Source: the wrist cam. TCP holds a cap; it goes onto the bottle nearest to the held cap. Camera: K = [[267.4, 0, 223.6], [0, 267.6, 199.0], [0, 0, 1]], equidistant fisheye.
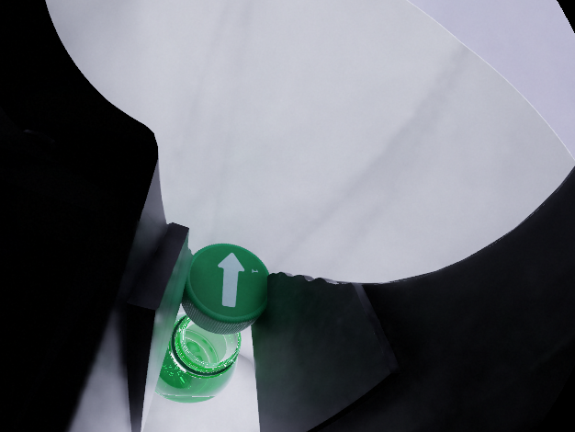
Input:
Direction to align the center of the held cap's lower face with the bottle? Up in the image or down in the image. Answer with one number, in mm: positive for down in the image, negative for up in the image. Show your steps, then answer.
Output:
Leading end at (221, 295), bottle at (212, 337)
Gap along the axis ≈ 18.8 mm
Pushed straight on, it lands at (210, 310)
Its miss has a component of 26.3 px up in the image
Scale that way ≈ 2.3 px/mm
Offset = 26.3 / 2.3 = 11.4 mm
Final answer: 11.4

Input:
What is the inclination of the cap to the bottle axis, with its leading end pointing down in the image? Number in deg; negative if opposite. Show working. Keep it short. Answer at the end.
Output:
Leading end at (221, 295)
10 mm back along its center line: (228, 282)
If it were straight, that would be at (229, 284)
The difference has a component of 1.7 px up in the image
At about 2.78 px/mm, that's 1.7 / 2.78 = 0.6 mm
Its back end leans asin(0.6 / 10) = 3° that way, so its leading end points down in the image
Final answer: 3

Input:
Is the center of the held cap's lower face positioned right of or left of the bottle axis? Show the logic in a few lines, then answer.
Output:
Leading end at (221, 295), bottle at (212, 337)
Gap along the axis ≈ 18.8 mm
Pushed straight on, it lands at (210, 310)
Its miss has a component of 2.1 px left
Scale that way ≈ 2.42 px/mm
Offset = 2.1 / 2.42 = 0.9 mm
Final answer: left
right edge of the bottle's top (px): (241, 338)
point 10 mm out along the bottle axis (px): (217, 331)
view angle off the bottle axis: 17°
